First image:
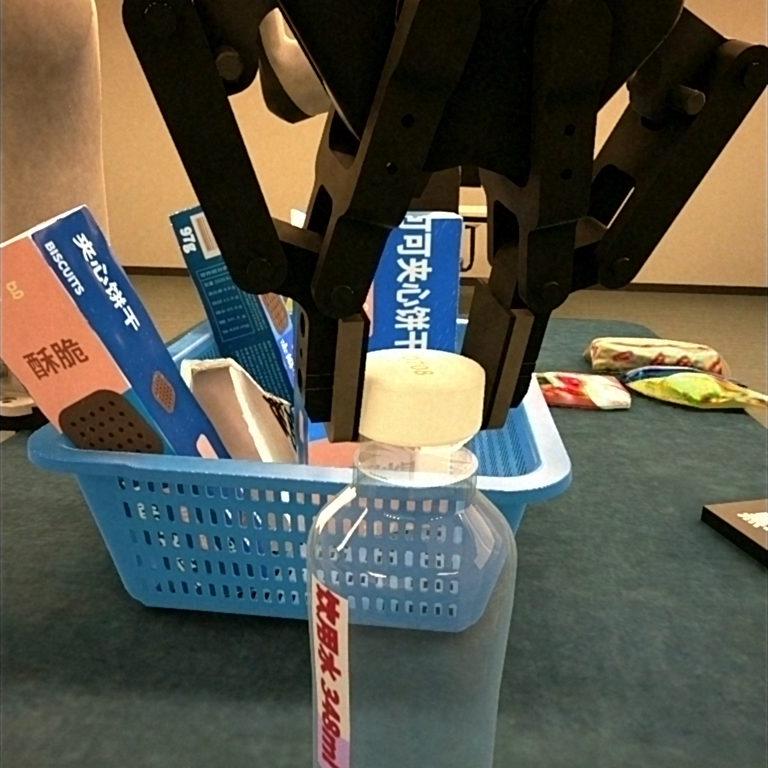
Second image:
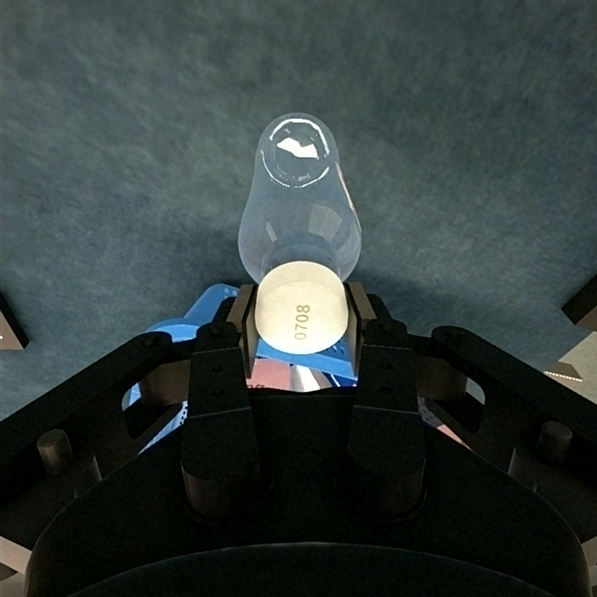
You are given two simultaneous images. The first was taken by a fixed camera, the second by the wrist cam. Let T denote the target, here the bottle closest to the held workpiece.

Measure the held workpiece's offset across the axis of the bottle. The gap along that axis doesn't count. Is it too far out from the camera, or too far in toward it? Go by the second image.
Too far out from the camera, 2.4 mm.

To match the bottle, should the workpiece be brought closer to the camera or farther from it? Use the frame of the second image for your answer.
Closer
